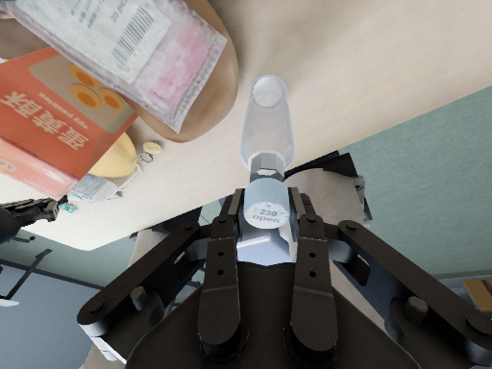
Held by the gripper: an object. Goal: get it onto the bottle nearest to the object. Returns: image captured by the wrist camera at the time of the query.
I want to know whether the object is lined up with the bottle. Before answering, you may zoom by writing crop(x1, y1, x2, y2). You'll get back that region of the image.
crop(210, 150, 310, 250)
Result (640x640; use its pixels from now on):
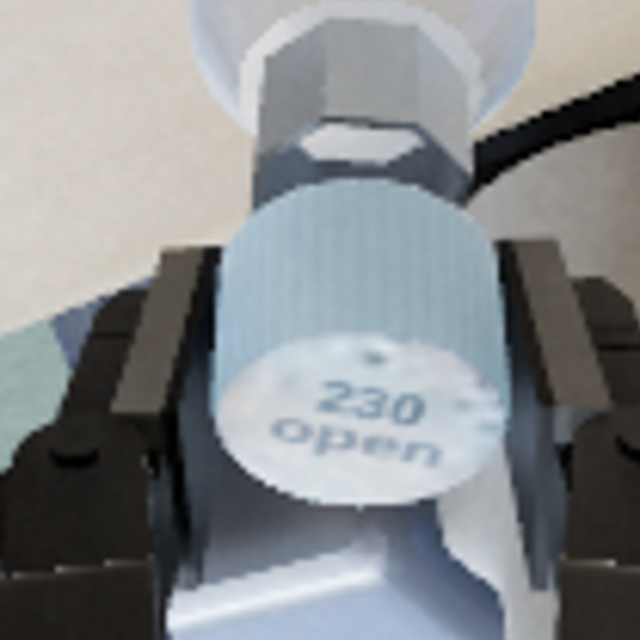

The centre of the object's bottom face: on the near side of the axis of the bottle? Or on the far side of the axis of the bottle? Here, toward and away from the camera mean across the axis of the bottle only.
far side

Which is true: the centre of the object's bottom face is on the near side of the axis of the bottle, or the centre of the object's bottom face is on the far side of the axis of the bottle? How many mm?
far side, 4.9 mm

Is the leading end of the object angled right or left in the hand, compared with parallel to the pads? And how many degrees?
right, 0.1 deg

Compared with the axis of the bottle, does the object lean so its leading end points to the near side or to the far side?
far side
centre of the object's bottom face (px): (358, 278)
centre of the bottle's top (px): (358, 197)
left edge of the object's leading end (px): (220, 277)
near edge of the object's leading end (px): (359, 174)
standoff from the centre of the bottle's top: 8.9 mm
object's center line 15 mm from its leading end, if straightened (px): (356, 379)
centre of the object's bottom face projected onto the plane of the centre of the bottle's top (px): (358, 224)
